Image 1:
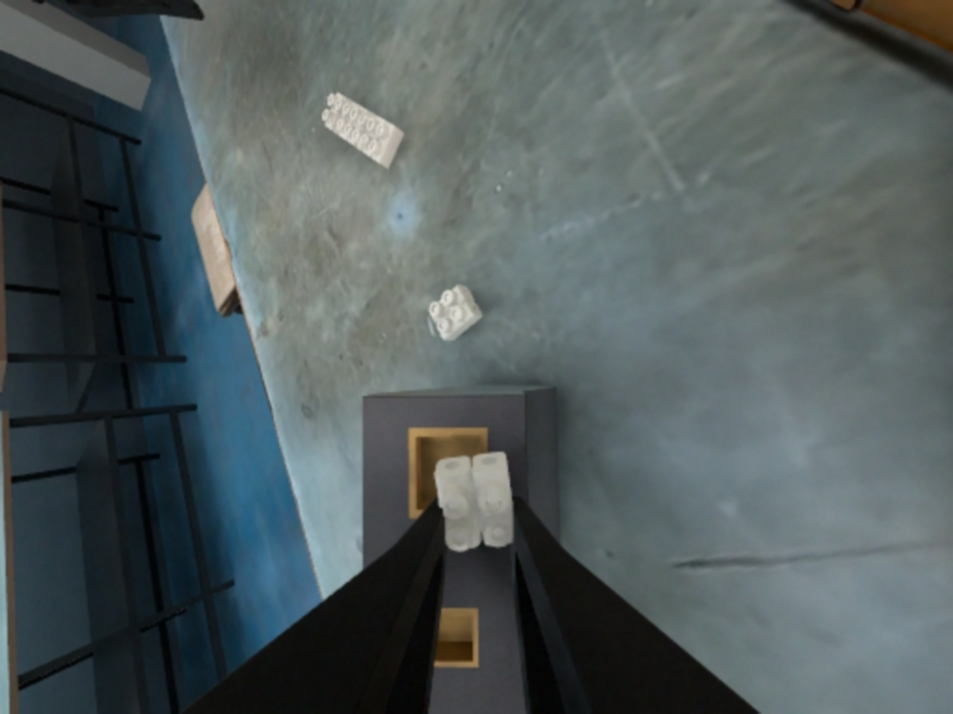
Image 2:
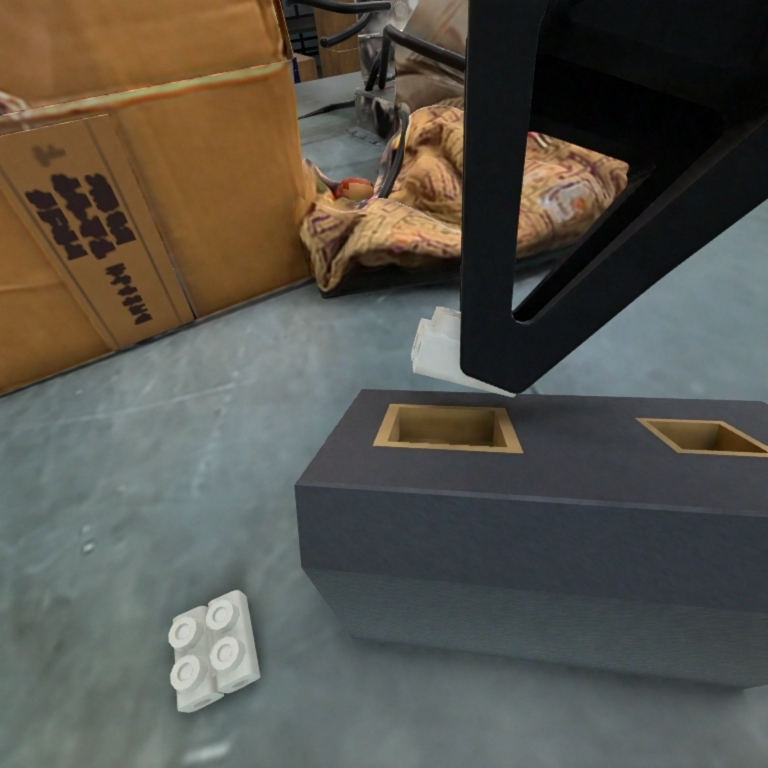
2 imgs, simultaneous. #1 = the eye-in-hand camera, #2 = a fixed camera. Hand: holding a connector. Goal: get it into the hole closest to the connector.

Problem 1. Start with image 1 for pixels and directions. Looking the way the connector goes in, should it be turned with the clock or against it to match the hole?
With it
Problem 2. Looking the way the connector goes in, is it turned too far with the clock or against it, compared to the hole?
Against it
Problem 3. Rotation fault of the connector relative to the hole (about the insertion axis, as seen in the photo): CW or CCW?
CCW
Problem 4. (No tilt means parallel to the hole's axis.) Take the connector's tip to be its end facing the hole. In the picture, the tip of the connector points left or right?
left
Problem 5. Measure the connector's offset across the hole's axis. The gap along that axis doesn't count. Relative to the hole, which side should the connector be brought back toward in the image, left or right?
Left
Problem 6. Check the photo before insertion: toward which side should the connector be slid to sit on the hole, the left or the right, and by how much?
The left, 10.4 mm
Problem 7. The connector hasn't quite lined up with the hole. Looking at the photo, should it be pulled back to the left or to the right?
It should be pulled back to the left.
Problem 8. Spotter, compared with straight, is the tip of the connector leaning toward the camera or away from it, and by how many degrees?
Toward the camera, 14°
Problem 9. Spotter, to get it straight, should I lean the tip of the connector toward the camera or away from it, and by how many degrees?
Away from the camera, 14°
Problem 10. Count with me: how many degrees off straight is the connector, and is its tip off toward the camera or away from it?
14 degrees, toward the camera.
